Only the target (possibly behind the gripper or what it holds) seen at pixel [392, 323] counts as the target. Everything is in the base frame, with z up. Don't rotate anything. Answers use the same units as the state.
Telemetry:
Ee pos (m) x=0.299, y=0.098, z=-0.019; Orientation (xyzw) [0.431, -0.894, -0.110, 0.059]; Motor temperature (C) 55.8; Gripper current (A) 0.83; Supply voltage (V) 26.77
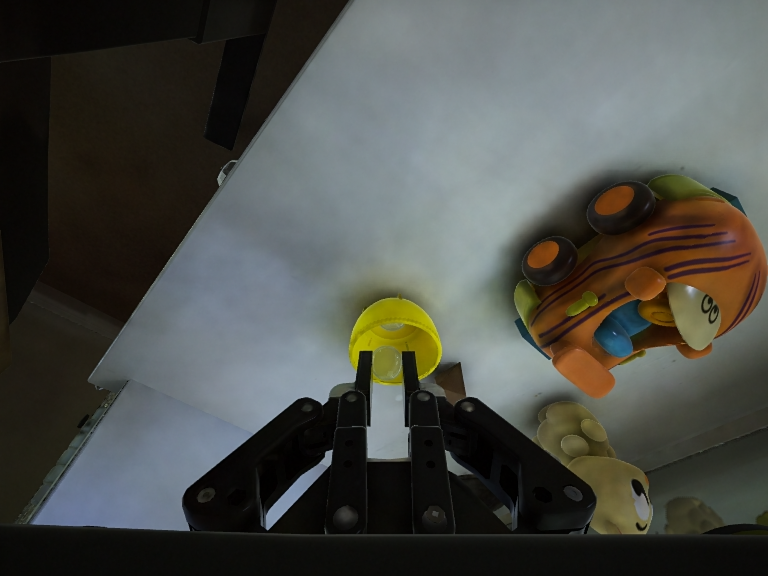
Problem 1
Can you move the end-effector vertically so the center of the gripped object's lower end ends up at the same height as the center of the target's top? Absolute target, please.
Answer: x=0.299, y=0.098, z=-0.059
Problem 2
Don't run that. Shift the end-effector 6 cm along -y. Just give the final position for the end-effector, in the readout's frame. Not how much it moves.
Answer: x=0.299, y=0.038, z=-0.019
